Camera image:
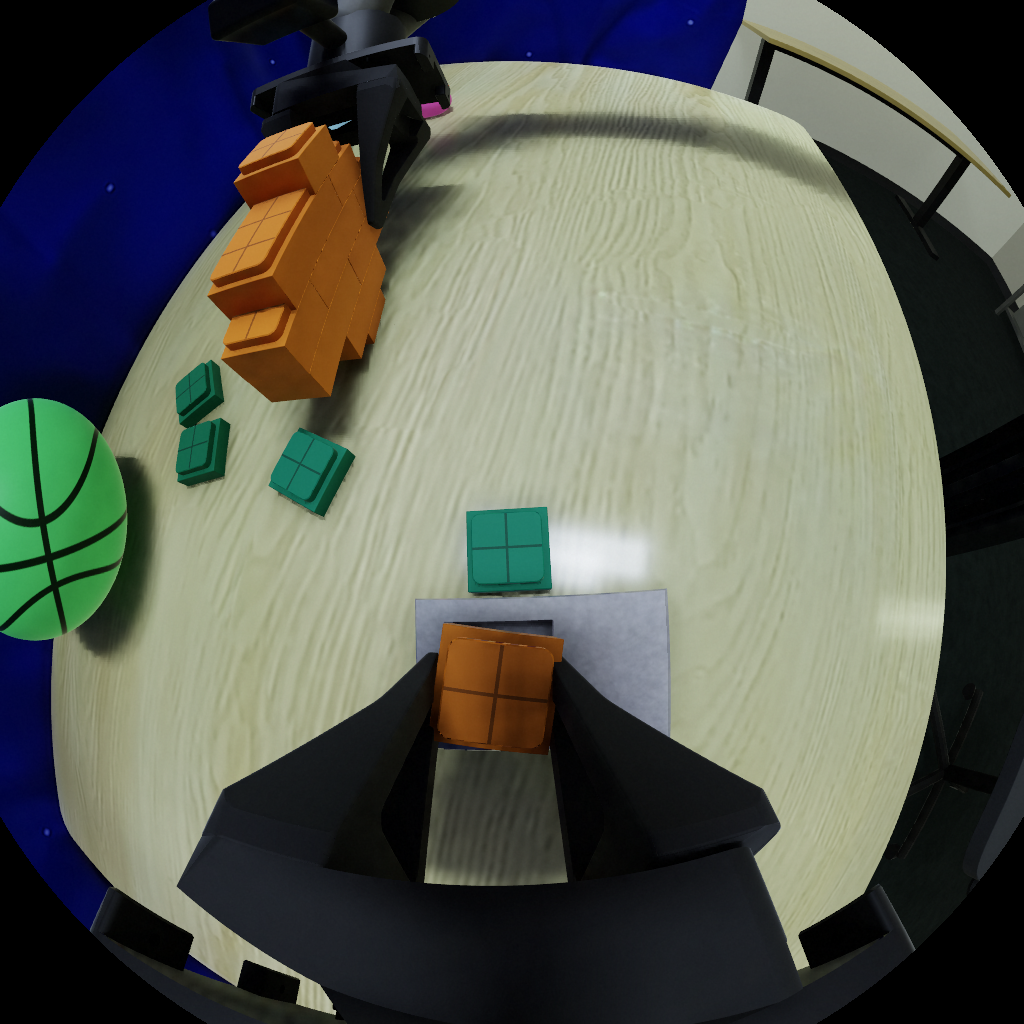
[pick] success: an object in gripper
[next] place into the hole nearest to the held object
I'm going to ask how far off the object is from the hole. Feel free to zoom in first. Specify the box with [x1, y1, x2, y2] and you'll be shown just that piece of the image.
[390, 530, 620, 760]
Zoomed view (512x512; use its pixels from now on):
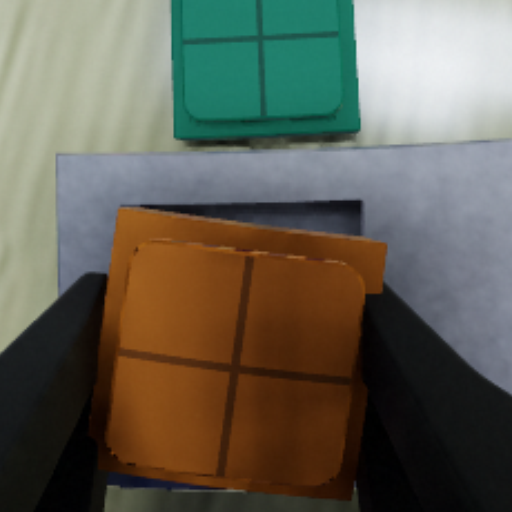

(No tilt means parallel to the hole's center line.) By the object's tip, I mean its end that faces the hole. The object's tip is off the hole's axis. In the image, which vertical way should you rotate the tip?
Up

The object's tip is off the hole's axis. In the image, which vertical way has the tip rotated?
Down

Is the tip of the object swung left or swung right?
It's swung left.

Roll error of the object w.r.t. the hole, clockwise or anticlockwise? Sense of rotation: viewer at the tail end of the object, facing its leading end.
clockwise

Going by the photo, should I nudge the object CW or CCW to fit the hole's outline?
Nudge it 9° CCW.
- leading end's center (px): (235,337)
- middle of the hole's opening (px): (243,324)
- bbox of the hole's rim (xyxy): [119, 199, 370, 438]
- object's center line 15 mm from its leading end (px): (235,355)
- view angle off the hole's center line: 11°

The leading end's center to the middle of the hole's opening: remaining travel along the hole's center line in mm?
Unclear from nearly end-on: about 2 to 16 mm. A look from the side would help.
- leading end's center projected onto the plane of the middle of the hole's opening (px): (240,328)
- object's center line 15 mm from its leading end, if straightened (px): (221,358)
